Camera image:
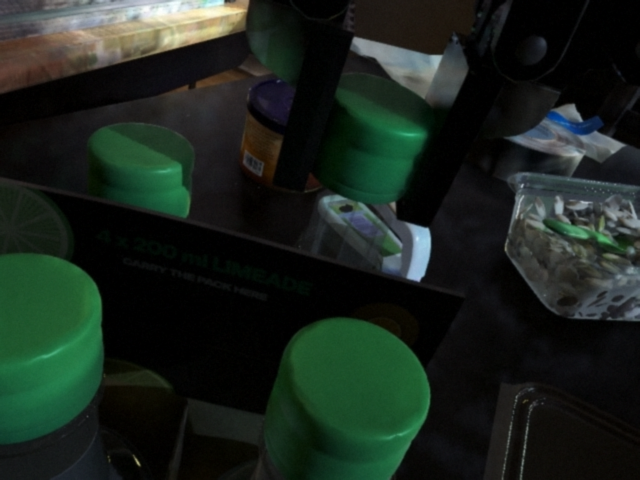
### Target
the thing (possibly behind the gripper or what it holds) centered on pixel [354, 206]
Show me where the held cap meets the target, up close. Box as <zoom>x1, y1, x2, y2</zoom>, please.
<zoom>210, 30, 480, 300</zoom>
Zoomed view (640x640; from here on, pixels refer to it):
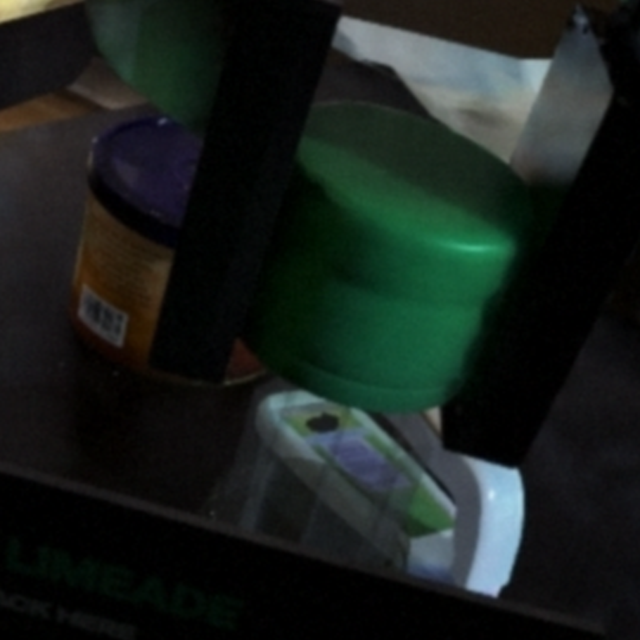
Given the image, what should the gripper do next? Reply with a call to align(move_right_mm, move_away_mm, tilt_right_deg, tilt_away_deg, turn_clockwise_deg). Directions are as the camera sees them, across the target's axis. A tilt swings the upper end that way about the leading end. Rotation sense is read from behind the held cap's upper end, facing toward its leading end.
align(2.3, 5.8, -4, 5, 0)
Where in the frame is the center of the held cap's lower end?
[347, 333]
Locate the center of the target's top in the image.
[343, 418]
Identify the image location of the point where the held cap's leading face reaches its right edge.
[466, 378]
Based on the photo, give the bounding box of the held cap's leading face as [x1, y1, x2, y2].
[224, 260, 466, 415]
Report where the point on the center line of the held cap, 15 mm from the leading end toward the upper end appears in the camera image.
[399, 200]
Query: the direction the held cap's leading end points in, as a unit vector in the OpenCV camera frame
[-0.27, 0.72, 0.64]
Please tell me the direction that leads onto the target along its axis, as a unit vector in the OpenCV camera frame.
[-0.23, 0.79, 0.57]
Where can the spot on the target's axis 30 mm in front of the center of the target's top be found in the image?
[429, 156]
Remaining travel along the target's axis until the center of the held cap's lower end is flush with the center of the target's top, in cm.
1.27 cm
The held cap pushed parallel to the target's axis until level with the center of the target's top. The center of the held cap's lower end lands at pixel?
[314, 438]
